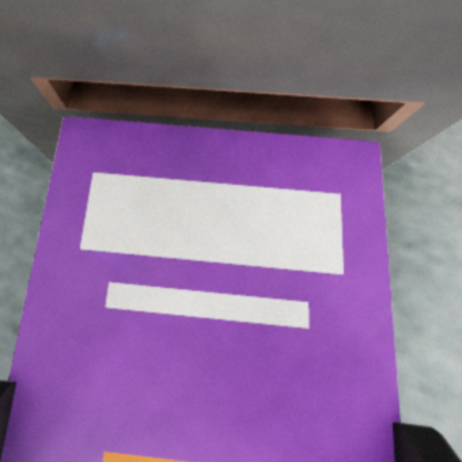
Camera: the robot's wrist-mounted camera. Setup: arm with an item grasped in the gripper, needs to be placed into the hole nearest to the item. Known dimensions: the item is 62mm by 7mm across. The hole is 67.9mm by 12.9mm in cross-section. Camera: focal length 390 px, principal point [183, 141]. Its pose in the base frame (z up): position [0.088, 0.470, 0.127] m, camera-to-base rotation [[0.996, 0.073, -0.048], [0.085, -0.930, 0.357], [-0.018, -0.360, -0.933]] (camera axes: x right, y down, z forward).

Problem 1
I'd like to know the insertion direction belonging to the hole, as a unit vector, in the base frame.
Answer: [0.00, 1.00, 0.00]
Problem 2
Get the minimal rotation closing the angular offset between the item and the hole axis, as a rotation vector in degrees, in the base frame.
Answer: [-2, 0, 0]
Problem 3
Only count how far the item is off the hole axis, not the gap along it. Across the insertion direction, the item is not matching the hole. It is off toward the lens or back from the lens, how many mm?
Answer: Back from the lens, 2 mm.
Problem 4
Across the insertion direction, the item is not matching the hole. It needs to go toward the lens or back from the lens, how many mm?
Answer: Toward the lens, 2 mm.
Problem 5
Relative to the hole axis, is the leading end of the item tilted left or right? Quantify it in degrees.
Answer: 1 degree right
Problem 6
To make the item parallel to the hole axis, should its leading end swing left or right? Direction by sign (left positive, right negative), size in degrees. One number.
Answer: 1
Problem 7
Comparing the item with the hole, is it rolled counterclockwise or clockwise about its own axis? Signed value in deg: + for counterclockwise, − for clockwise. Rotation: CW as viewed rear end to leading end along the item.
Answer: 0
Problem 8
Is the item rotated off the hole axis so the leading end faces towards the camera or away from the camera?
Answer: Towards
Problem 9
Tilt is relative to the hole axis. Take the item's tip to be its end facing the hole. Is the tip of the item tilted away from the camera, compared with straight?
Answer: No
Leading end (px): [217, 134]
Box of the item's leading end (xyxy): [62, 115, 380, 152]
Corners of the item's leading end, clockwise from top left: [62, 115], [380, 141], [365, 152], [72, 127]
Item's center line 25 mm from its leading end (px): [208, 262]
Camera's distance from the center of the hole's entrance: 8.0 cm
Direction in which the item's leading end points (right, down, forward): [0.09, -0.94, 0.32]
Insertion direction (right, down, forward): [0.09, -0.93, 0.36]
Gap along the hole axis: 6 mm
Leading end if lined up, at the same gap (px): [218, 131]
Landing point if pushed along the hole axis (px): [219, 109]
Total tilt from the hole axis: 2 degrees
